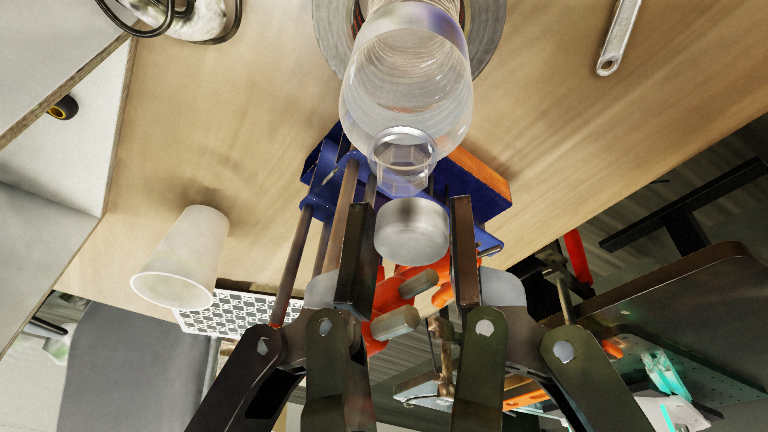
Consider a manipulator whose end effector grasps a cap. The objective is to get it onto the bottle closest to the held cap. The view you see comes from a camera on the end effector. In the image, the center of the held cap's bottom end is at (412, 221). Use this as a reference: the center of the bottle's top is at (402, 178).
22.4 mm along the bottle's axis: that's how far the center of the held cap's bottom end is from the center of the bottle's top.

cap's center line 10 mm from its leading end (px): (410, 244)
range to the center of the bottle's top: 15.3 cm
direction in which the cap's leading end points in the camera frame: [0.10, -0.79, 0.60]
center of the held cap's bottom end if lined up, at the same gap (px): (400, 221)
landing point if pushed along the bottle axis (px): (413, 178)
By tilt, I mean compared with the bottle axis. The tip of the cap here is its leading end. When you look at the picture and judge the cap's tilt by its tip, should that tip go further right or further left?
The tip should go further left.
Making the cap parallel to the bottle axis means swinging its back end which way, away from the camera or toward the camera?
toward
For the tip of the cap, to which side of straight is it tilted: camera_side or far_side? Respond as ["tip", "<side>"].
["tip", "camera_side"]
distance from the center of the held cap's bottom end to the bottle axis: 4.2 mm
